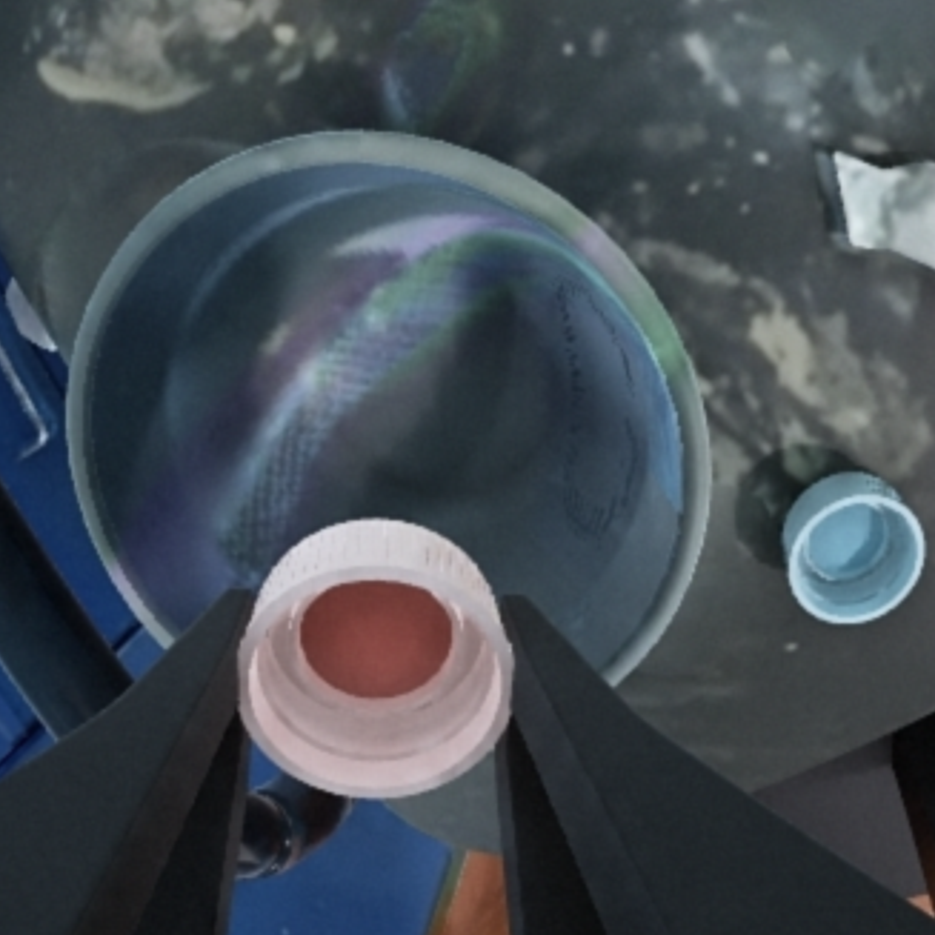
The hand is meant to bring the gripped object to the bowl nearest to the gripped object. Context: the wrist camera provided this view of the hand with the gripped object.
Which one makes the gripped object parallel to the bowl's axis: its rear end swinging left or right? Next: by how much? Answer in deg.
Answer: 15.5 degrees left
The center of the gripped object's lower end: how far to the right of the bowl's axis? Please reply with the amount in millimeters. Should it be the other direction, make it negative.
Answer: 12.7
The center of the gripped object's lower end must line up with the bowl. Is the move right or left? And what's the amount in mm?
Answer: 12.7 mm left
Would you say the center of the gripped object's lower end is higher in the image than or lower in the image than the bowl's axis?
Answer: Lower
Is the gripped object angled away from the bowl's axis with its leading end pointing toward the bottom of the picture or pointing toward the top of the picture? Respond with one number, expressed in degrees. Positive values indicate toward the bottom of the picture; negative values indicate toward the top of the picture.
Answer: 3.5
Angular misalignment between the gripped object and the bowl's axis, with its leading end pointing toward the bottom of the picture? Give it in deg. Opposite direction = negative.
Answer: 3.5
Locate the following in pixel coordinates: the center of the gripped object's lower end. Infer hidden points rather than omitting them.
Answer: (376, 624)
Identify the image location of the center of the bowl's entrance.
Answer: (353, 488)
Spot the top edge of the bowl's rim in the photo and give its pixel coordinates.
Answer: (351, 157)
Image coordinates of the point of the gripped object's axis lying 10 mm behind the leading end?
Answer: (375, 664)
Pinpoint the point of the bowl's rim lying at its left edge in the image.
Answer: (81, 451)
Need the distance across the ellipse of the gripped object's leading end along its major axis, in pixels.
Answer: 235
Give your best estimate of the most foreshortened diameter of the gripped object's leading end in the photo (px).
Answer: 203
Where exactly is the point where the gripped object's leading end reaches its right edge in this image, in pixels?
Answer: (494, 625)
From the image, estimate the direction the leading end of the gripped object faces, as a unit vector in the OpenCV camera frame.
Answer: [0.01, -0.16, 0.99]
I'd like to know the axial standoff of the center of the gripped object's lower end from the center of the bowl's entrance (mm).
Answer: 31.2
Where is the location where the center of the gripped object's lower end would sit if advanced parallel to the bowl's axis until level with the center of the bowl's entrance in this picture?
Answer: (430, 524)
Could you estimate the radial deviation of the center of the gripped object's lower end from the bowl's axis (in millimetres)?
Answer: 13.6
